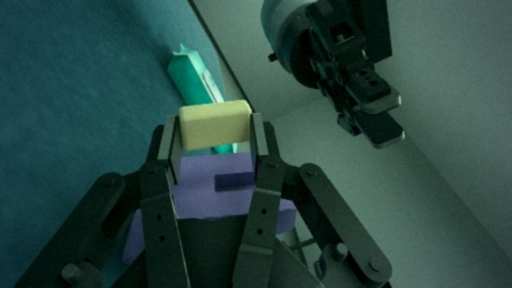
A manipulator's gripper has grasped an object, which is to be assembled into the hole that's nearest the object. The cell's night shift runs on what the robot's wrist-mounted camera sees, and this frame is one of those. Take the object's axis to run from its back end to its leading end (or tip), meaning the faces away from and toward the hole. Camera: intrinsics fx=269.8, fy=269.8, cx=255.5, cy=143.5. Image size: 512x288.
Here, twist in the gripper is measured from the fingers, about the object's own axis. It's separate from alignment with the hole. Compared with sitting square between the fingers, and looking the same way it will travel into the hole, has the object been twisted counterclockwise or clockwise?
counterclockwise
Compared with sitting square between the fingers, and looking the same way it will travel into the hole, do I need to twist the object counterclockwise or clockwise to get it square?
clockwise
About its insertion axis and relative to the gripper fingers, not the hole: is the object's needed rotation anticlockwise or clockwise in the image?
clockwise
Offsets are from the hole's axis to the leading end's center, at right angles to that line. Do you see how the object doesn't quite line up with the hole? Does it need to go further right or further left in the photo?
It needs to go further right.
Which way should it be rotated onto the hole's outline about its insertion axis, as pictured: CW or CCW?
CW
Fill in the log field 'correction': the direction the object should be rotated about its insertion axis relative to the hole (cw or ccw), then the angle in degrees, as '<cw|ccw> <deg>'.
cw 10
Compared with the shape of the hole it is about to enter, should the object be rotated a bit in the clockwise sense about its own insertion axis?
Yes
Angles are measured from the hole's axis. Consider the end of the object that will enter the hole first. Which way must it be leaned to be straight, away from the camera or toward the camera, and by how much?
Away from the camera, 2°
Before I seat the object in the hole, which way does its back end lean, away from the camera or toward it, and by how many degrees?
Away from the camera, by 2 degrees.
